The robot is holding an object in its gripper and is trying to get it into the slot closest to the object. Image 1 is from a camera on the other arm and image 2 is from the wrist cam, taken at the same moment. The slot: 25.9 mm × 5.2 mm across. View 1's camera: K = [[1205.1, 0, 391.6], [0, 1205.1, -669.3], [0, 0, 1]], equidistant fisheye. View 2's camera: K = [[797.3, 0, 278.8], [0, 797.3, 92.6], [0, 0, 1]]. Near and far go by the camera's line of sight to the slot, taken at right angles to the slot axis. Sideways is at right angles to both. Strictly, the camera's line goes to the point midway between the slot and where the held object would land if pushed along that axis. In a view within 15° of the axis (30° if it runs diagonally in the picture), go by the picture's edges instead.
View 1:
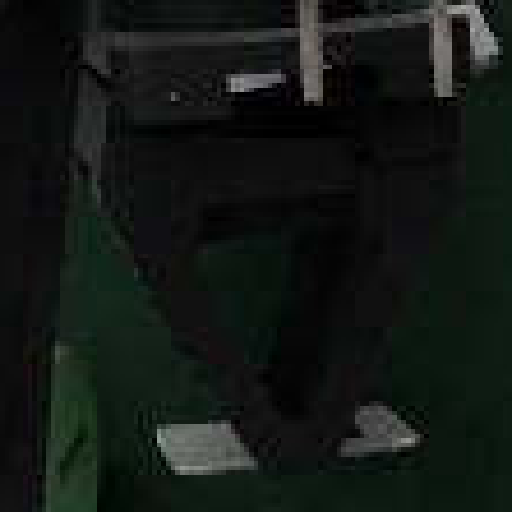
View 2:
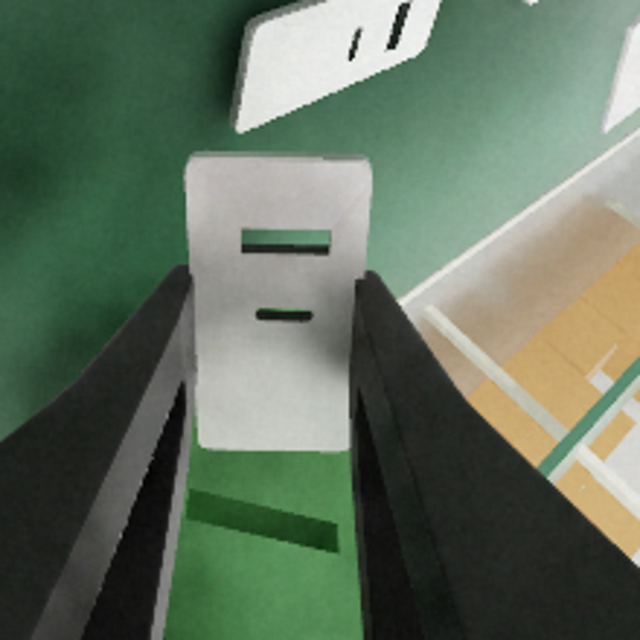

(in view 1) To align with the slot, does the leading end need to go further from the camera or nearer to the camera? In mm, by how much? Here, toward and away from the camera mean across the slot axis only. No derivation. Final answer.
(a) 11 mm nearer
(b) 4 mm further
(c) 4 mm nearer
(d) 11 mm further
c
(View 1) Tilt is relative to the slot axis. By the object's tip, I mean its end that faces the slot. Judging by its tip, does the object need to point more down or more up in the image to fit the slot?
up
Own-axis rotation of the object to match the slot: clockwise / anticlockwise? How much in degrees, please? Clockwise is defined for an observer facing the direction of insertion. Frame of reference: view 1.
0 deg
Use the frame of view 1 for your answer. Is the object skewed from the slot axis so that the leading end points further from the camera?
No
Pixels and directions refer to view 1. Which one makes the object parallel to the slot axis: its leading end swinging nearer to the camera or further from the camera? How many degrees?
18 deg further
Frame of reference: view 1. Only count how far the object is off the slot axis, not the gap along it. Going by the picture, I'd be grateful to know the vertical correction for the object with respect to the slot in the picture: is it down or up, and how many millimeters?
Down, 2 mm
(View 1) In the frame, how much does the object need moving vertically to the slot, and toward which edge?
2 mm, toward the bottom edge
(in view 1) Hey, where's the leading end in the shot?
(164, 451)
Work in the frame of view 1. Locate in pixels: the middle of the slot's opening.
(73, 453)
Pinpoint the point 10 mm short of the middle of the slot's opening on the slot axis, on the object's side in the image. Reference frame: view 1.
(121, 456)
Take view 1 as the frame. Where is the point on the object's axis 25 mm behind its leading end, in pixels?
(283, 439)
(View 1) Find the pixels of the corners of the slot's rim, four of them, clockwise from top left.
(84, 421), (87, 441), (60, 488), (57, 467)
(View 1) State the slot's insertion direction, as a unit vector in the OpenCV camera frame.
[-1.00, 0.05, -0.05]
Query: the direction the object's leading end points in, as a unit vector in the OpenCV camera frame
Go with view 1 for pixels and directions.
[-0.94, -0.13, -0.33]
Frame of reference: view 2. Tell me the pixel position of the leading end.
(274, 444)
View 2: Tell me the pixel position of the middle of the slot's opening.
(263, 521)
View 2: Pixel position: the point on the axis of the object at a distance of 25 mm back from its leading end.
(276, 318)
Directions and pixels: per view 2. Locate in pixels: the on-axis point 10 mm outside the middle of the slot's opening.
(285, 484)
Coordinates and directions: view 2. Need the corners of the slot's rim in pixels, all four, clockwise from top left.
(188, 488), (337, 523), (339, 554), (185, 518)
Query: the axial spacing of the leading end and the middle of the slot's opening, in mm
18
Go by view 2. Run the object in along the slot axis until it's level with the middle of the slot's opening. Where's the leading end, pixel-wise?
(237, 514)
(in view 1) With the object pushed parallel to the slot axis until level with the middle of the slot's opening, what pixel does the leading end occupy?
(77, 446)
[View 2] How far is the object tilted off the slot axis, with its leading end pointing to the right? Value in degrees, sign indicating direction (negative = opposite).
+18
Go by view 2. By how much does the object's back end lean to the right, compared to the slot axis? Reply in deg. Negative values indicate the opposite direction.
-18
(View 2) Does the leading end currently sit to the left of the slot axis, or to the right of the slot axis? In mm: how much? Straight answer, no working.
4 mm left
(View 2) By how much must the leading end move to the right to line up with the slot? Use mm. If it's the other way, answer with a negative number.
+4
